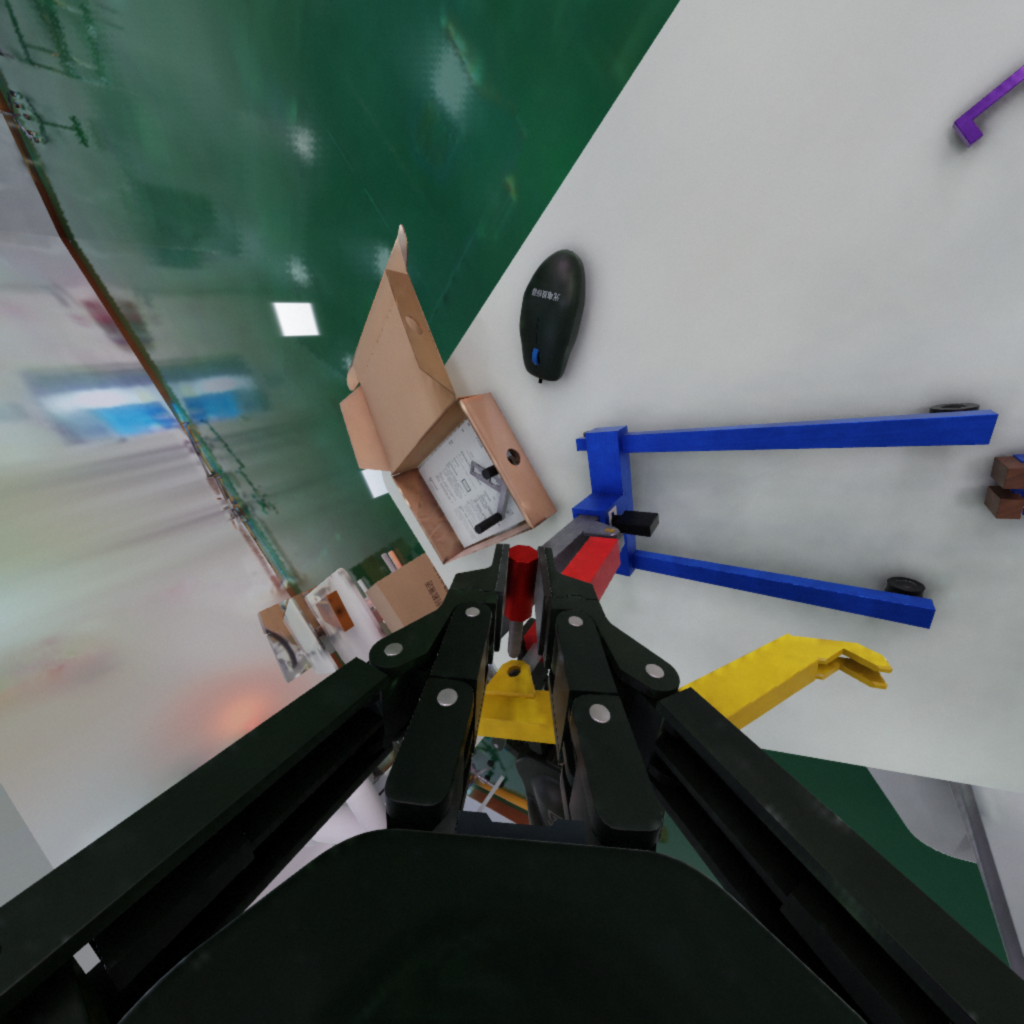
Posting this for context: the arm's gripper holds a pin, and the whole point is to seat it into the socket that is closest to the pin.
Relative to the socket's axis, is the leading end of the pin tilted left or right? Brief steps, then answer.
Leading end at [513, 654]
50 mm back along its center line: [521, 565]
If it were straight, that would be at [491, 560]
The difference has a component of 27.5 px right
At about 2.47 px/mm, that's 27.5 / 2.47 = 11.1 mm
Its back end leans asin(11.1 / 50) = 13° that way, so its leading end points left
So: left
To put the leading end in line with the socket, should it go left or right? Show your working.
Leading end at [513, 654], socket at [513, 670]
Gap along the axis ≈ 11.5 mm
Pushed straight in, it lands at [518, 673]
Its miss has a component of 3.6 px right
Scale that way ≈ 2.1 px/mm
Offset = 3.6 / 2.1 = 1.7 mm
So: left
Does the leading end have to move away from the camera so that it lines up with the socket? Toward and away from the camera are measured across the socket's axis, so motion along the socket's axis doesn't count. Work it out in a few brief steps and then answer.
Leading end at [513, 654], socket at [513, 670]
Gap along the axis ≈ 11.5 mm
Pushed straight in, it lands at [518, 673]
Its miss has a component of 3.9 px toward the camera
Scale that way ≈ 1.63 px/mm
Offset = 3.9 / 1.63 = 2.4 mm
So: yes
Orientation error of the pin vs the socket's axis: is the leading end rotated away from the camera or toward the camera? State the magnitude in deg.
9 deg away
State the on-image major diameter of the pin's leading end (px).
12
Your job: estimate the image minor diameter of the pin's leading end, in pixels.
9
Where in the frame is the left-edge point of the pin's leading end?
[507, 655]
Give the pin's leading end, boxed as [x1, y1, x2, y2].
[507, 649, 519, 659]
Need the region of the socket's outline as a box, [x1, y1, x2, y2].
[507, 665, 520, 675]
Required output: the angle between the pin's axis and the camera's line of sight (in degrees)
41
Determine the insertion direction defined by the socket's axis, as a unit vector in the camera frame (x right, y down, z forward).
[0.18, 0.92, 0.34]
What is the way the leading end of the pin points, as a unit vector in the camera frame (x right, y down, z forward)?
[-0.06, 0.89, 0.44]
